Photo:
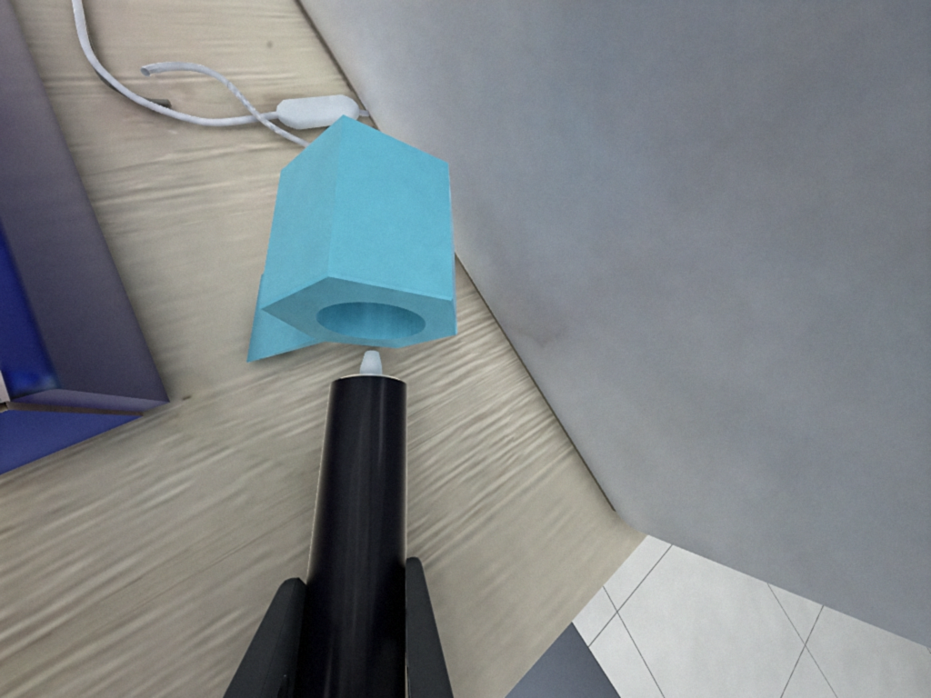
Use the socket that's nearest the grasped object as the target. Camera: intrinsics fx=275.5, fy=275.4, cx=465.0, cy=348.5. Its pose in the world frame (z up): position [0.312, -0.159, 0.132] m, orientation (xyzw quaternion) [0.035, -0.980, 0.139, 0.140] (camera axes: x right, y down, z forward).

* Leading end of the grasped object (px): (372, 352)
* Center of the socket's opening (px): (374, 324)
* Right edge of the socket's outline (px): (425, 327)
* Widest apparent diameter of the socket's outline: 110 px
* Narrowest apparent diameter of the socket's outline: 36 px
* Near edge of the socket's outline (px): (375, 302)
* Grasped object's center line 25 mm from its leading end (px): (367, 427)
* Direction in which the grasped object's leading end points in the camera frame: [-0.08, -0.92, 0.39]
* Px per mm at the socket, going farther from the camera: 1.2
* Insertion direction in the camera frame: [-0.04, -0.96, 0.26]
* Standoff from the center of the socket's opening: 3 mm
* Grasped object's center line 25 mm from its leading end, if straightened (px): (368, 428)
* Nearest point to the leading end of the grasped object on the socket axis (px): (373, 334)

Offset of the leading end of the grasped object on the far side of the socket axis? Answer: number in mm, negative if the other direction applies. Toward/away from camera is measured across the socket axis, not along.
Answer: +20

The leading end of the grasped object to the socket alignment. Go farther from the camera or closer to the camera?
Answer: Closer

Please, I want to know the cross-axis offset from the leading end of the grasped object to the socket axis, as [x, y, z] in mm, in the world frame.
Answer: [-0.9, -0.1, 20.1]

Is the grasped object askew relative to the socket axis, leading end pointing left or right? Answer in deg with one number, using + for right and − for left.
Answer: +1

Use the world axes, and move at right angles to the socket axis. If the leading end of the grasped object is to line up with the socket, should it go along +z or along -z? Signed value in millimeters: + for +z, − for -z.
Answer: +20

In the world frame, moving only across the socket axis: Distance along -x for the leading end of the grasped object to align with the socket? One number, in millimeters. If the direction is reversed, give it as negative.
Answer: +1

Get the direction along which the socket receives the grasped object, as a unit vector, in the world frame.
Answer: [0.08, -1.00, 0.00]

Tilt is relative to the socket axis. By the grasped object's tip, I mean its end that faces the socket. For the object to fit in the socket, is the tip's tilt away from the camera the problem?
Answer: Yes

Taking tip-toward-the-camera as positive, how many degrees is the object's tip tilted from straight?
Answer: -8 degrees
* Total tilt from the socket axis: 8 degrees
